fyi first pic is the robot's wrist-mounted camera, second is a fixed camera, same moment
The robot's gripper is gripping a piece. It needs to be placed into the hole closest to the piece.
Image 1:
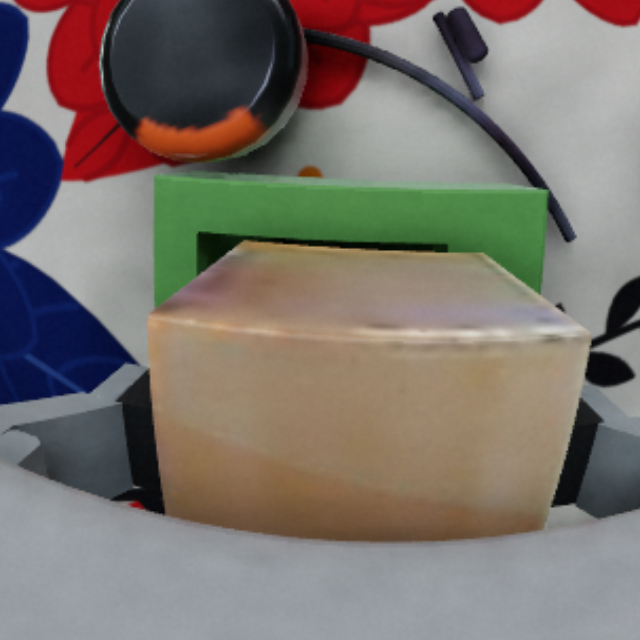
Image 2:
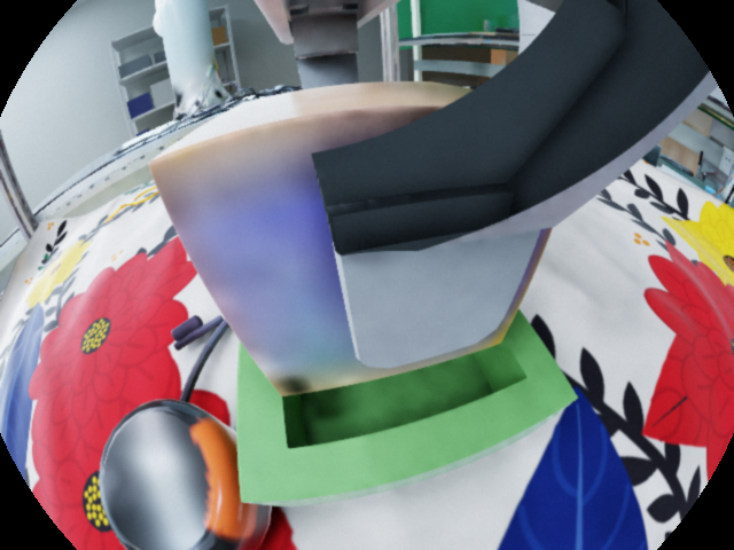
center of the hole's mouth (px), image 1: (317, 357)
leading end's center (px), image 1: (357, 360)
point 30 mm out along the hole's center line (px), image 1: (308, 415)
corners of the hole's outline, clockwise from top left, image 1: (197, 231), (448, 243), (429, 454), (205, 442)
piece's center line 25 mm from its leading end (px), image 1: (358, 409)
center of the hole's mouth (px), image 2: (383, 321)
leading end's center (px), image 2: (371, 291)
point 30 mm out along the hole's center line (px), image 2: (380, 236)
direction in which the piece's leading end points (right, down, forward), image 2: [0.06, 0.73, 0.68]
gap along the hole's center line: 3 mm
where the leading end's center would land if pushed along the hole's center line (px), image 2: (372, 298)
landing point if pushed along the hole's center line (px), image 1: (357, 356)

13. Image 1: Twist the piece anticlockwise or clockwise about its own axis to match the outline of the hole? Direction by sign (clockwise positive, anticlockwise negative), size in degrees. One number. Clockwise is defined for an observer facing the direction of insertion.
-1

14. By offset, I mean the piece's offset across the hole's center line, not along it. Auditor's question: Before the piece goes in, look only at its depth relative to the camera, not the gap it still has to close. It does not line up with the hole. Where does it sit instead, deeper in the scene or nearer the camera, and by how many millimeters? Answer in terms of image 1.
Nearer the camera, 1 mm

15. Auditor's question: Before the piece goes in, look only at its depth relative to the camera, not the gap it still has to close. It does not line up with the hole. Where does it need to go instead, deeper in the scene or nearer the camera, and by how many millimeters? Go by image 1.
Deeper in the scene, 1 mm

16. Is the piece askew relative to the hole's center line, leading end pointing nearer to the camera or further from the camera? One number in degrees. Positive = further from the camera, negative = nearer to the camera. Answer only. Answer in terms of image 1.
0
